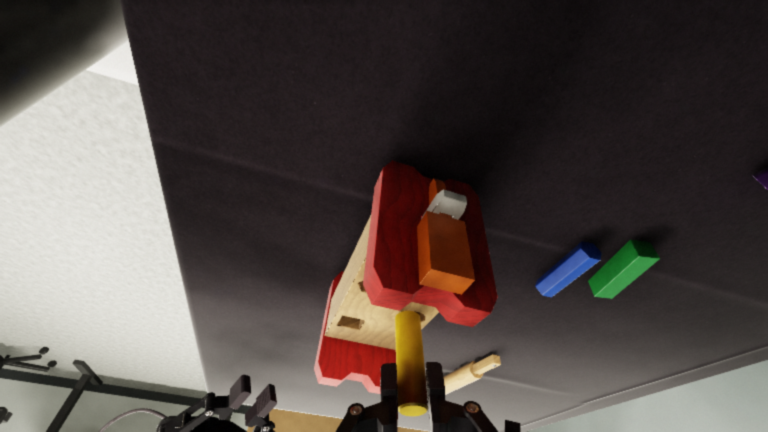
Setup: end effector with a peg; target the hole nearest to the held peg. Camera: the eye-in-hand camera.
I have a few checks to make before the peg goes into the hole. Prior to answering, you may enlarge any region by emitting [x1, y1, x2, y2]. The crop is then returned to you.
[320, 270, 480, 430]
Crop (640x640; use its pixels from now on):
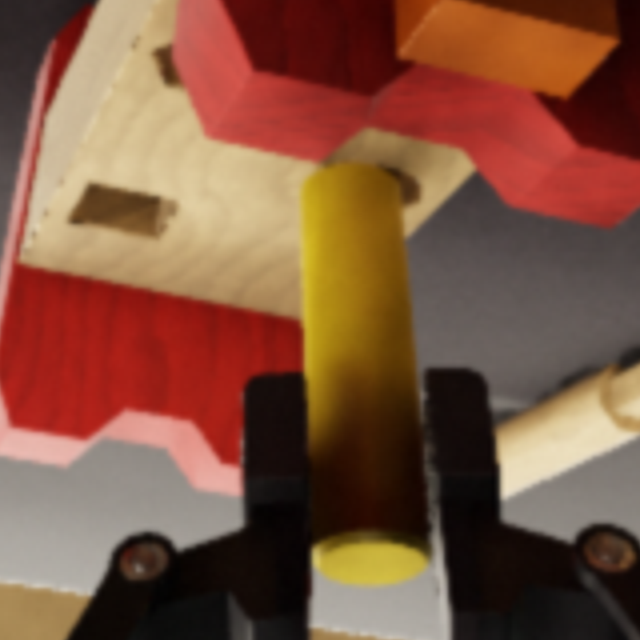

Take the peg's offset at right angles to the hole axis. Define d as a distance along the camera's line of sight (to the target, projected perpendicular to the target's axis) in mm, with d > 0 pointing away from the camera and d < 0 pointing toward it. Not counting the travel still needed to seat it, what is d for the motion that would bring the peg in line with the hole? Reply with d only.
4

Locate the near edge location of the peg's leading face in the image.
x=349, y=157

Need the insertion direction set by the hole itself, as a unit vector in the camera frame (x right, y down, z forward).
[0.06, -0.73, 0.68]

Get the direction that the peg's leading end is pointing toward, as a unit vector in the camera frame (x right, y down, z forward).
[0.00, -0.64, 0.77]

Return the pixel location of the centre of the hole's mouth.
x=370, y=190

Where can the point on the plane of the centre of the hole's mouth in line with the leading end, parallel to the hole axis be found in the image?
x=350, y=178

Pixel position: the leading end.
x=350, y=187

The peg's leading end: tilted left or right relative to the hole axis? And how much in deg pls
left, 4 deg

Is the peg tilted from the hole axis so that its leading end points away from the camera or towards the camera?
away

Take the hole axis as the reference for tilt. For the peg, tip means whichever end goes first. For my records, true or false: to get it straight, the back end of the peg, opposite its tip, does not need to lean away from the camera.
False

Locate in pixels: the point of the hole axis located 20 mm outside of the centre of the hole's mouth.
x=370, y=317
